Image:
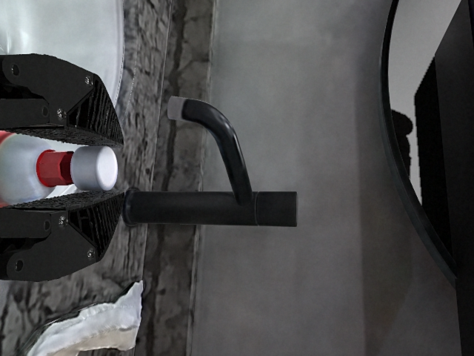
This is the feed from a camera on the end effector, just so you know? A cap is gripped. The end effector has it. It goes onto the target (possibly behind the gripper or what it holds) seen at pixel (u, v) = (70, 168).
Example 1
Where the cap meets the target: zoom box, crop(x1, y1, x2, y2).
crop(20, 110, 120, 210)
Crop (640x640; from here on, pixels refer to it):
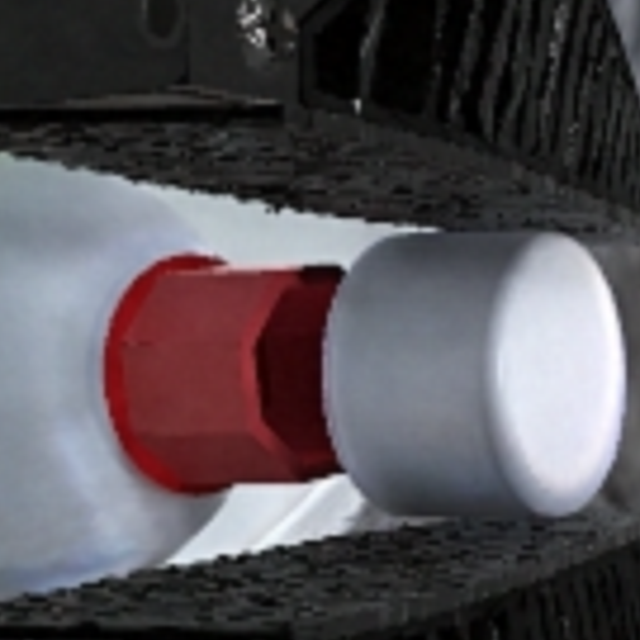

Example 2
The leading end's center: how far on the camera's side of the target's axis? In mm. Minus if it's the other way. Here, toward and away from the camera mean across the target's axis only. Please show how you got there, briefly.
Leading end at [394, 376], target at [320, 372]
Gap along the axis ≈ 3.9 mm
Pushed straight on, it lands at [352, 376]
Its miss has a component of 31.7 px away from the camera
Scale that way ≈ 8.64 px/mm
Offset = 31.7 / 8.64 = 3.7 mm
Final answer: -3.7

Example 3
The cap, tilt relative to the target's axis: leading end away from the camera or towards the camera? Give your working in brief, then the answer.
If it were straight, the cap would be seen about 52° from end-on
It's seen about 61° from end-on
Its back end leans 61 - 52 = 9° away from the camera, so its leading end points towards the camera
Final answer: towards

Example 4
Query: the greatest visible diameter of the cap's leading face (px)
285 px

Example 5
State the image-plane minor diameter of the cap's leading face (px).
150 px

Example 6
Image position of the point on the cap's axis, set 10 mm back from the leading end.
[513, 375]

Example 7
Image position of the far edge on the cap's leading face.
[465, 374]

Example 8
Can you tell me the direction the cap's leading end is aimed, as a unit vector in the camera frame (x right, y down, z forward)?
[-1.00, 0.00, 0.09]

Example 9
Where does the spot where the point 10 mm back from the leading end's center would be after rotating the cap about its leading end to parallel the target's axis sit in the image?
[502, 373]
